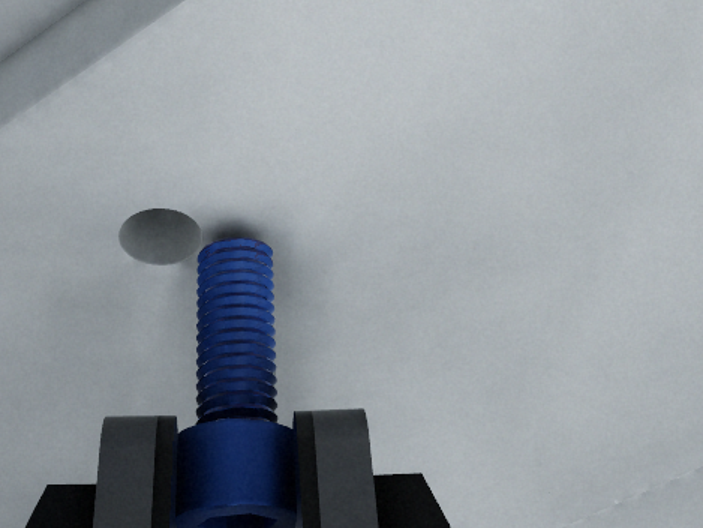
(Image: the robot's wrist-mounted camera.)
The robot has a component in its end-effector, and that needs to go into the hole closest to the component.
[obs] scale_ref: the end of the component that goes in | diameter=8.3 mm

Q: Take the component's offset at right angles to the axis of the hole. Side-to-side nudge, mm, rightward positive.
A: -8.2 mm
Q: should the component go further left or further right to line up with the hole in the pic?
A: further left
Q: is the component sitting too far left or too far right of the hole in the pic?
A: too far right
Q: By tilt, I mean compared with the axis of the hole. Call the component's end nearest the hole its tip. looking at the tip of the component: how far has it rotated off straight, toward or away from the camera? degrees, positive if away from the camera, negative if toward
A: -16°
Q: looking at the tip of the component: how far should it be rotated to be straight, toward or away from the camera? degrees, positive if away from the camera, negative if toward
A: +16°
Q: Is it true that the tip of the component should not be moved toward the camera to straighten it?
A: Yes
